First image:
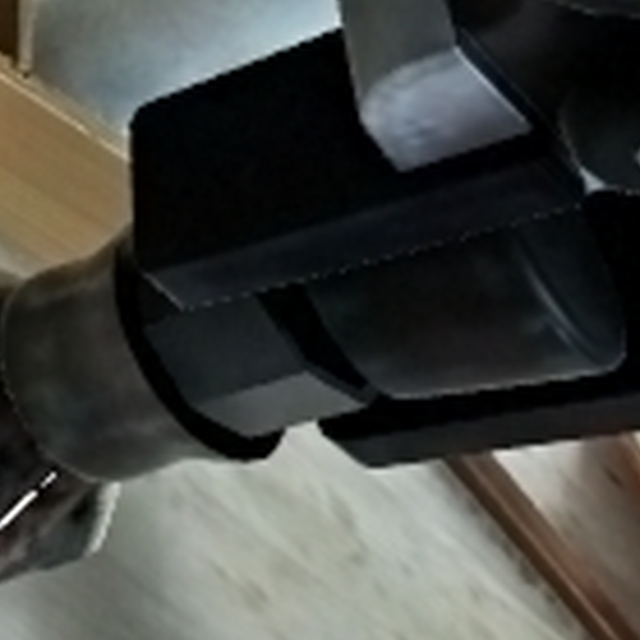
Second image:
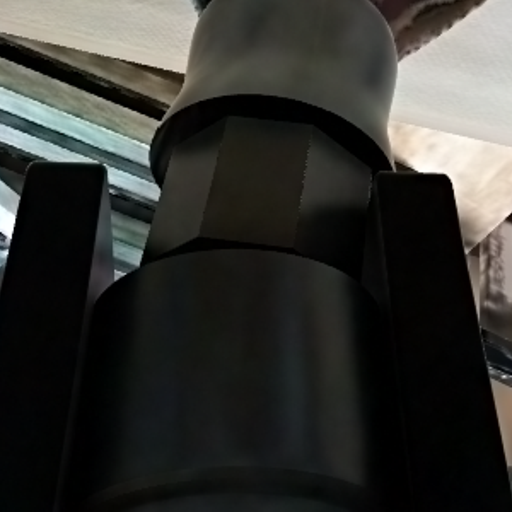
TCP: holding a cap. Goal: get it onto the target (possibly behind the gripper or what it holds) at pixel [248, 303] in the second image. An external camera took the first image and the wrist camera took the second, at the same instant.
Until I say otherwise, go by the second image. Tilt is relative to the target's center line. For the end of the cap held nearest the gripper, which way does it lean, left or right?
right
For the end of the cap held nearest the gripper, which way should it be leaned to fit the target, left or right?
left
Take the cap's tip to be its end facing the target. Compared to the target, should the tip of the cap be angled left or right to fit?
Right.
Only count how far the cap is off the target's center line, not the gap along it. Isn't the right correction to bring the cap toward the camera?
No
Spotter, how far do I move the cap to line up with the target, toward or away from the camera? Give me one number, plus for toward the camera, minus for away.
-2.2 mm
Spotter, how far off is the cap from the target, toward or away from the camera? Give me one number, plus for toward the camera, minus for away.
+2.2 mm
